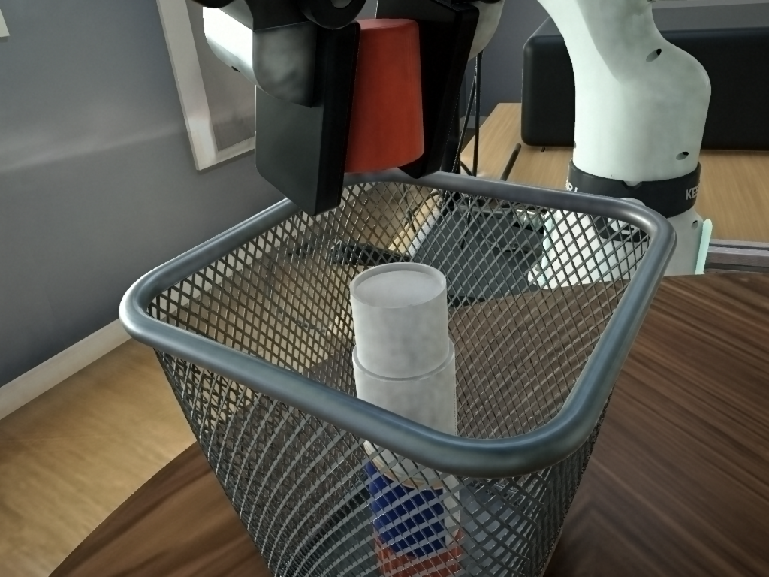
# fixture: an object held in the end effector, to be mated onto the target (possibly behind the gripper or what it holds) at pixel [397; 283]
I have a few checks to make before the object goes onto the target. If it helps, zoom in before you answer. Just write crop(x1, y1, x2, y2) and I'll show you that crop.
crop(230, 110, 590, 470)
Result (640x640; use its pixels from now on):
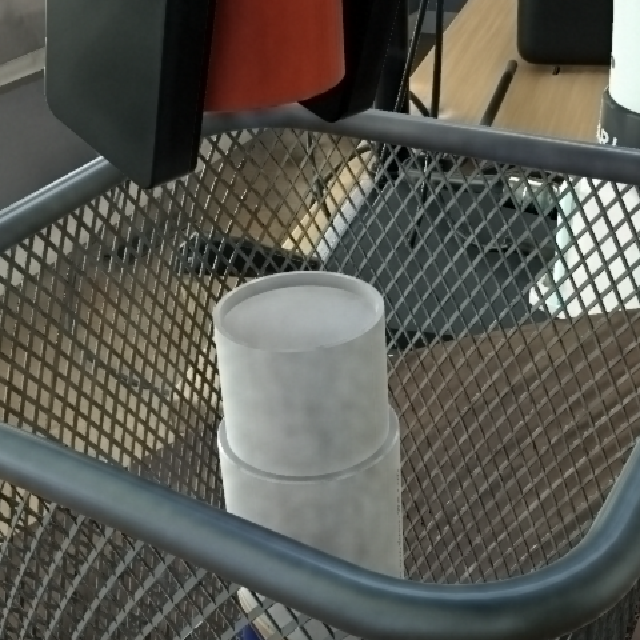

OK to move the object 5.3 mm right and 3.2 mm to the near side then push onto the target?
Yes. It's already straight, so go ahead.

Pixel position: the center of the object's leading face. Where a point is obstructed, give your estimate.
[236, 80]

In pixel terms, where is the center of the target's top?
[298, 308]

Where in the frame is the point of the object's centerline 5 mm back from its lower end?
[232, 39]

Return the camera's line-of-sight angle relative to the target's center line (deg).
62°

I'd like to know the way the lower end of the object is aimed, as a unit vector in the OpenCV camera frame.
[0.07, 0.88, 0.47]

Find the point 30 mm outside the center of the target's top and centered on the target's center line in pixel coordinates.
[280, 89]

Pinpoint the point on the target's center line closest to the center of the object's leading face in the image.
[280, 83]

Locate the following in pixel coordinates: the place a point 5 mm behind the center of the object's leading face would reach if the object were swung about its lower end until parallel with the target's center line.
[231, 39]
